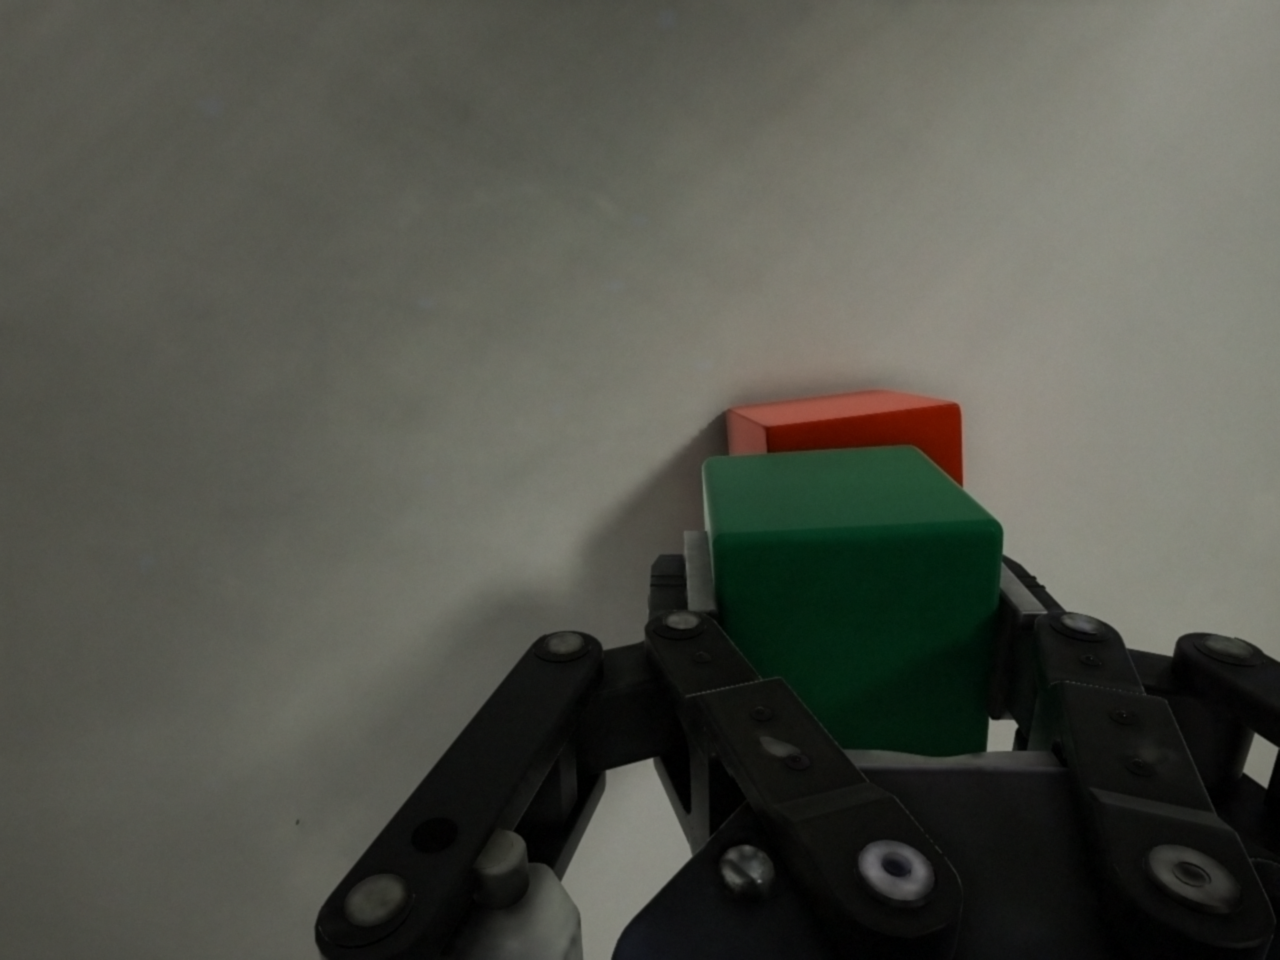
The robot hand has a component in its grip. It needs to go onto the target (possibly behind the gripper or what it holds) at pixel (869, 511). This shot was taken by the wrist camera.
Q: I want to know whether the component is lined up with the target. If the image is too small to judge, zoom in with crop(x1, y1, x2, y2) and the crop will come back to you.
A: crop(450, 210, 1100, 860)
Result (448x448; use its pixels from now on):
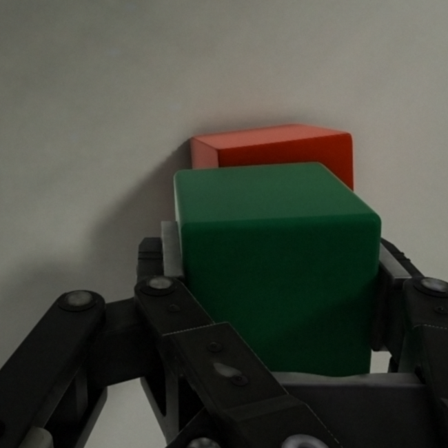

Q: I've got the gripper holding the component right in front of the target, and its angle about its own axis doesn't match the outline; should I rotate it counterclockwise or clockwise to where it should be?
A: Rotate it 2° counterclockwise.

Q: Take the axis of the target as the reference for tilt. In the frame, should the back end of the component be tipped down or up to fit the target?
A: up

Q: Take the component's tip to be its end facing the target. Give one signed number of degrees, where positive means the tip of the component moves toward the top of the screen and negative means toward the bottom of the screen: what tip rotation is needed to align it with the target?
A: -7

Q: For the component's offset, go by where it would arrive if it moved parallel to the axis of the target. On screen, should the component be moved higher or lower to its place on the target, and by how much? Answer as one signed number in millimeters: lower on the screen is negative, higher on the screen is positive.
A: +7.6 mm

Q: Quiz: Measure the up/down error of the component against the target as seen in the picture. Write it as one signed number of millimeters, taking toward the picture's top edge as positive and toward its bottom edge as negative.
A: -7.6 mm

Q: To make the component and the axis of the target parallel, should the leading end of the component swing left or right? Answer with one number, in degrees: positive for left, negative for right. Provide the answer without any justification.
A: 7

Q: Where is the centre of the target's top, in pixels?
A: (289, 207)

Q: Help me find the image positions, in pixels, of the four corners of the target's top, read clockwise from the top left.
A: (217, 149), (353, 132), (356, 263), (227, 280)

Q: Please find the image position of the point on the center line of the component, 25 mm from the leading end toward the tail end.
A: (260, 267)

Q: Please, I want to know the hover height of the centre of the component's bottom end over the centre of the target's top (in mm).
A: 6.0 mm

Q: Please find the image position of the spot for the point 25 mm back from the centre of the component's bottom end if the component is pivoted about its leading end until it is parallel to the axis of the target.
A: (272, 257)

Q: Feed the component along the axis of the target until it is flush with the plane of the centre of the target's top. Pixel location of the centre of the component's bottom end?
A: (242, 229)
